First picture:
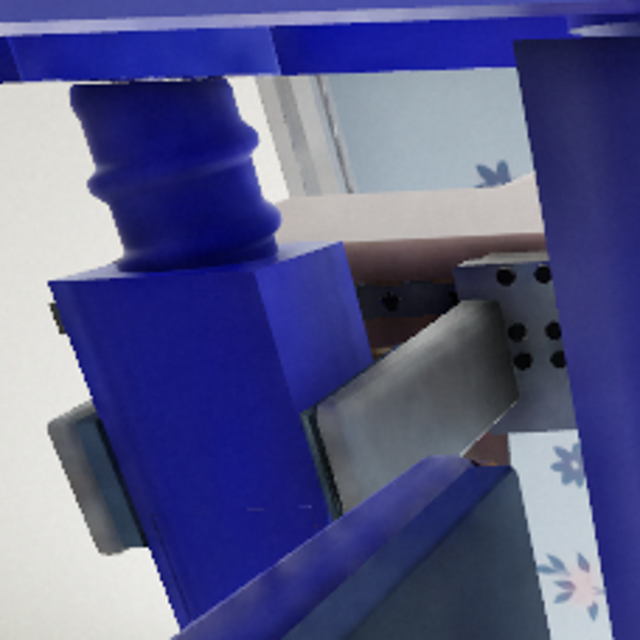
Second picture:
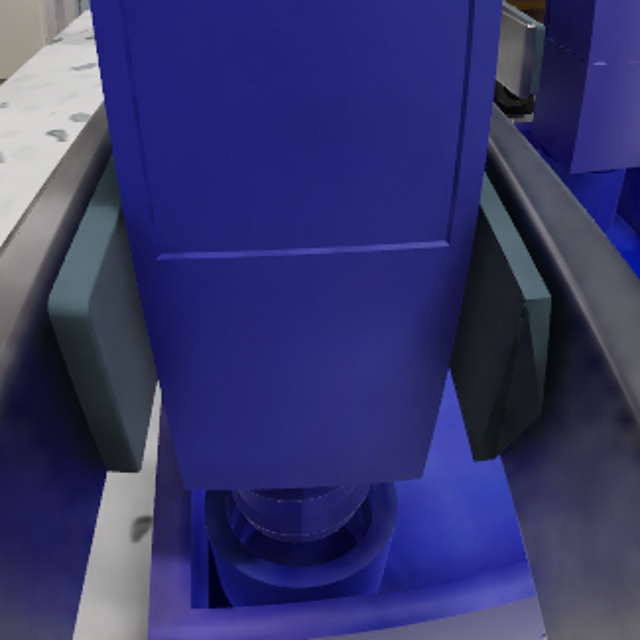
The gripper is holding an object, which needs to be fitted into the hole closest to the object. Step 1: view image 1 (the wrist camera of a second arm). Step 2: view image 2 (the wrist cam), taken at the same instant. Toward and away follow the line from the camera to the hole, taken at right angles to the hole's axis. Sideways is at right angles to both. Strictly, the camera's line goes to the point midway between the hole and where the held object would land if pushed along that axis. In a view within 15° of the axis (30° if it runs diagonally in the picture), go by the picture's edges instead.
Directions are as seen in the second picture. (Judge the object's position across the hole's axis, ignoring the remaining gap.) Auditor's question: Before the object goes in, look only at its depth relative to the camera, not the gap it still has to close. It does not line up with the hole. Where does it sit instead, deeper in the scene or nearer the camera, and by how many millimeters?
Deeper in the scene, 2 mm
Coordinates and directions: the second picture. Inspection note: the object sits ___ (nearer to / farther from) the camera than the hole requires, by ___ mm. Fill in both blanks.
Farther from, 2 mm
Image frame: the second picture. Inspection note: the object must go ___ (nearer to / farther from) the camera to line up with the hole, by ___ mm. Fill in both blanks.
Nearer to, 2 mm
